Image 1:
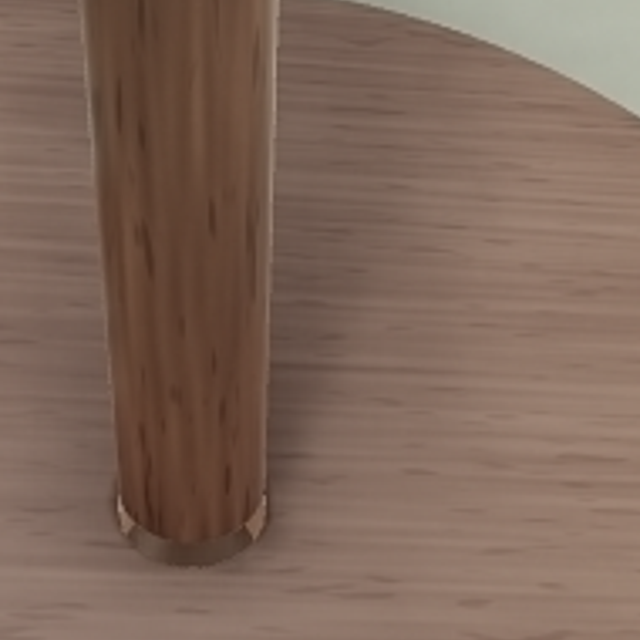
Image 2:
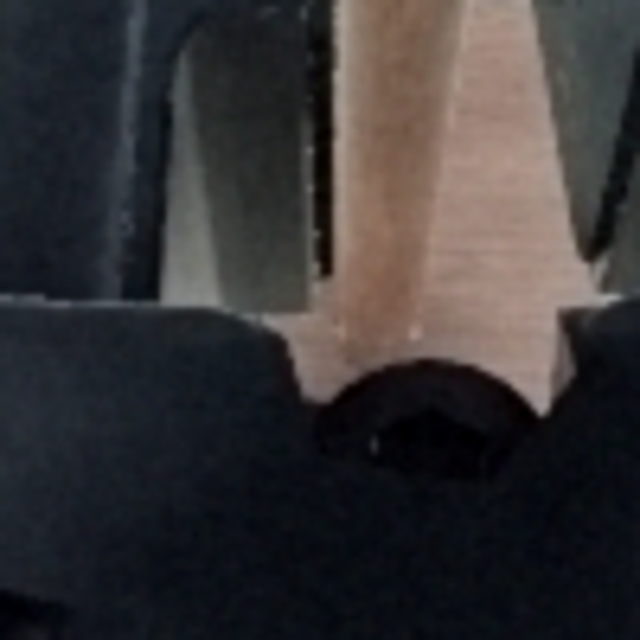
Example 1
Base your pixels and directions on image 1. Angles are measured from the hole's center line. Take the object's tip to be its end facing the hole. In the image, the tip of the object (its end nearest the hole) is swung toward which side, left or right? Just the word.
right
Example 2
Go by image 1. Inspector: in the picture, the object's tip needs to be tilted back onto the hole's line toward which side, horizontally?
Left
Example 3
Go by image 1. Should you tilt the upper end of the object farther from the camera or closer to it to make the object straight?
closer
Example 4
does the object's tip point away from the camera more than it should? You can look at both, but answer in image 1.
no
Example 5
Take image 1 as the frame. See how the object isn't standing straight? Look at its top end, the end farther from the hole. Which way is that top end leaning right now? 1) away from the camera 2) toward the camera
1
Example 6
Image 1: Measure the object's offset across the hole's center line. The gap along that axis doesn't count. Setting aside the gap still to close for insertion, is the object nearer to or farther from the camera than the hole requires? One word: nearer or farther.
nearer
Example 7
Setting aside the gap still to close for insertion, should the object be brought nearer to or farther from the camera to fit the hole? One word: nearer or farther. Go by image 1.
farther
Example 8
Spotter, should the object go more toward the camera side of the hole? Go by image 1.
No
